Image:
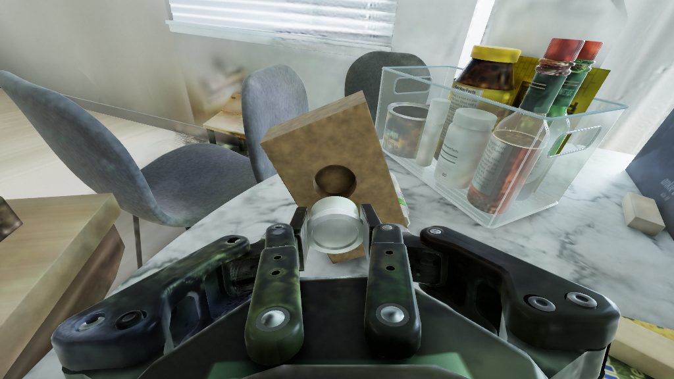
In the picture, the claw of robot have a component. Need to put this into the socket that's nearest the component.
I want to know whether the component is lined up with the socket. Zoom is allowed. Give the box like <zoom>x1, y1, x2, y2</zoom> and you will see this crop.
<zoom>280, 130, 400, 250</zoom>
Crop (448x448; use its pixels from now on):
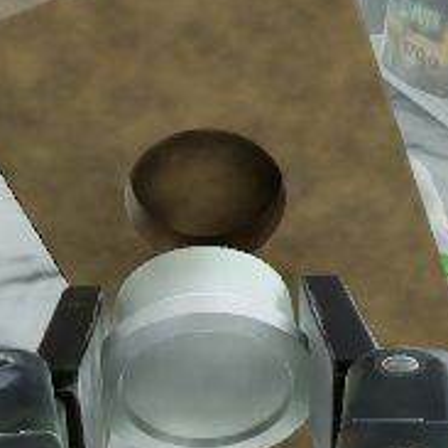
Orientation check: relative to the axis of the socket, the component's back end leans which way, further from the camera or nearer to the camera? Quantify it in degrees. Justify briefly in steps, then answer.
If it were straight, the component would be seen about 40° from end-on
It's seen about 45° from end-on
Its back end leans 45 - 40 = 5° further from the camera, so its leading end points nearer to the camera
=> 5° further
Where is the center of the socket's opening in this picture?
(205, 200)
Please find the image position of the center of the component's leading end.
(203, 312)
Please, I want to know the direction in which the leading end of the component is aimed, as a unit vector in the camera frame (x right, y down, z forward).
[-0.04, -0.64, 0.77]
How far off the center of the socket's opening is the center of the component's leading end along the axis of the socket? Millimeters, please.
33.2 mm
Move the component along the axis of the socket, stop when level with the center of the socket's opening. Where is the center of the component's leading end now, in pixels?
(203, 200)
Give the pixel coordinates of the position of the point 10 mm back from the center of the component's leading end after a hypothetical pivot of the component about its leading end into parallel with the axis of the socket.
(202, 353)
